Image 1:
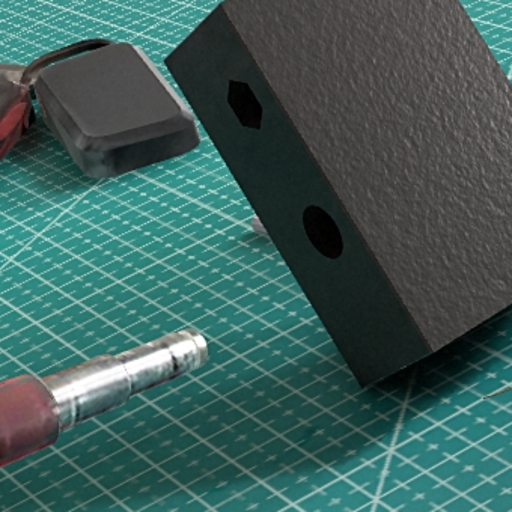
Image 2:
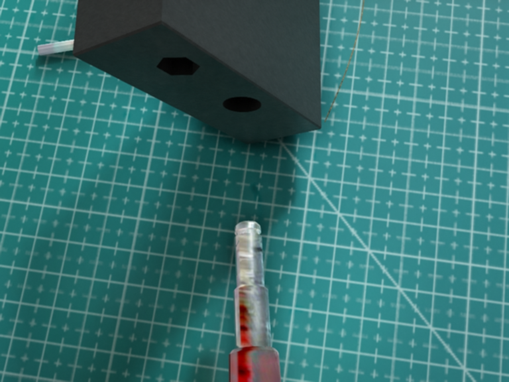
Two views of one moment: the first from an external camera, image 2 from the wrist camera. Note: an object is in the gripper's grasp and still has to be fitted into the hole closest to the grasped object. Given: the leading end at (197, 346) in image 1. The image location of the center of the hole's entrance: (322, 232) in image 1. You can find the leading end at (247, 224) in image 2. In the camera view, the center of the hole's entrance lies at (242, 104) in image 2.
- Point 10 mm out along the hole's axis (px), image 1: (278, 257)
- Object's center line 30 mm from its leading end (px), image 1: (51, 404)
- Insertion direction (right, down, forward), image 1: [0.79, -0.42, 0.45]
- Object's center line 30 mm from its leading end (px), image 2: (253, 341)
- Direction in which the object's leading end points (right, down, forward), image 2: [-0.05, -0.90, 0.43]
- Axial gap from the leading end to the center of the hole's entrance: 0.0308 m
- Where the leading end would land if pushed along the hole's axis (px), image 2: (249, 113)
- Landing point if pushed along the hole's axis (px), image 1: (336, 264)
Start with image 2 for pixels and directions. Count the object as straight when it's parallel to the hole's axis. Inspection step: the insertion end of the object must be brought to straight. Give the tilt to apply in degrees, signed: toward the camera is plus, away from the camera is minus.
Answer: 11°
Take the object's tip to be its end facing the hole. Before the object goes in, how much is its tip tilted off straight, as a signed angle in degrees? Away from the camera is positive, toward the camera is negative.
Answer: +11°
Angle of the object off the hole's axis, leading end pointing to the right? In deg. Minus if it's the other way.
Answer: -3
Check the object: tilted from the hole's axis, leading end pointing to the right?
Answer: No
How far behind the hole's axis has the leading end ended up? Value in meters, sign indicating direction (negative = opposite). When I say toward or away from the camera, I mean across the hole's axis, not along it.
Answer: +0.0058
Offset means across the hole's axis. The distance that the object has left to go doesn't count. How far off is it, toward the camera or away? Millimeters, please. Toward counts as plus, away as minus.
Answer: -5.8 mm
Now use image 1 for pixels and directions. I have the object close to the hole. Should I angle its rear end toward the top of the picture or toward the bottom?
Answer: Bottom
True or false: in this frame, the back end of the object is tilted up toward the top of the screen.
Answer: True
